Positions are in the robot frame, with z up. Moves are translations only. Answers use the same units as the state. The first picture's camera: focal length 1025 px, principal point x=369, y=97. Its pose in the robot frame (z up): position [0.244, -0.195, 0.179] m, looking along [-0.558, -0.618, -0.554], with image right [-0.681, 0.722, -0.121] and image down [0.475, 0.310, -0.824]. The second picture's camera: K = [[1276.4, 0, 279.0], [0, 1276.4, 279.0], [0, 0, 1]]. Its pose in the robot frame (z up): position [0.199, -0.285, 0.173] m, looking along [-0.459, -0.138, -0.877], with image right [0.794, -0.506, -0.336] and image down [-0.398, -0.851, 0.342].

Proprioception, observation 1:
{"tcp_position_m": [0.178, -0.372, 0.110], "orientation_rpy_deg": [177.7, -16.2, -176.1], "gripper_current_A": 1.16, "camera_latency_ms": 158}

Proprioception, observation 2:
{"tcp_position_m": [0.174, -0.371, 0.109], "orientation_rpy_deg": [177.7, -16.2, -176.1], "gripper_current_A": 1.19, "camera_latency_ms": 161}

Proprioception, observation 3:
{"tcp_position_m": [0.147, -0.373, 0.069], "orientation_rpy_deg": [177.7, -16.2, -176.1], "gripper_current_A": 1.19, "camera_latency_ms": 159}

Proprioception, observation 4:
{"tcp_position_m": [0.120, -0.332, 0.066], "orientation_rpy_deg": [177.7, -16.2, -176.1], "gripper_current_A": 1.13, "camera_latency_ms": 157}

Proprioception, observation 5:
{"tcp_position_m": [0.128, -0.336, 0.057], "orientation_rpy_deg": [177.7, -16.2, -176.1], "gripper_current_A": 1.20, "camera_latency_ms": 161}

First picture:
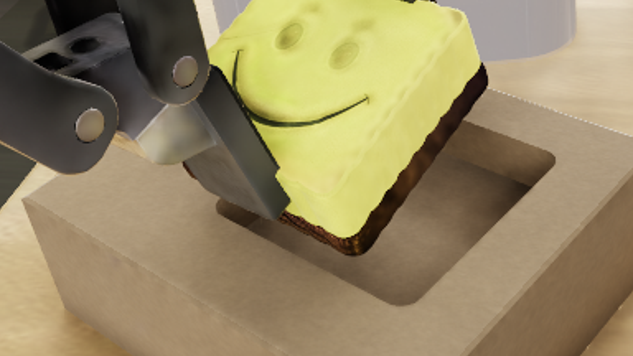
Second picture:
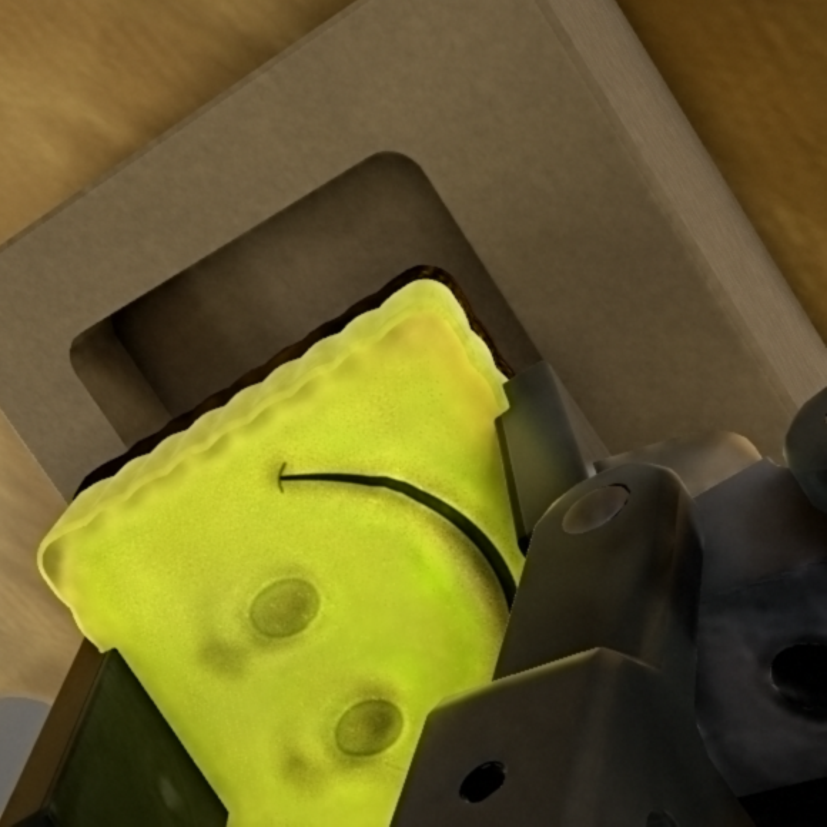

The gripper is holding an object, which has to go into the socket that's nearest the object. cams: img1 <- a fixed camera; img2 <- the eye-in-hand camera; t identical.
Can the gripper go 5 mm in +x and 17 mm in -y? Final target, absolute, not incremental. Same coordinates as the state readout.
[0.133, -0.353, 0.057]
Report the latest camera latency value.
161 ms
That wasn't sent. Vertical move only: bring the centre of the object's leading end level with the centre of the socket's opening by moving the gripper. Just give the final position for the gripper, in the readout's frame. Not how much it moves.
[0.128, -0.336, 0.044]
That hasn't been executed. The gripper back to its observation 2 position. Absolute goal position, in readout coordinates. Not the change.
[0.174, -0.371, 0.109]
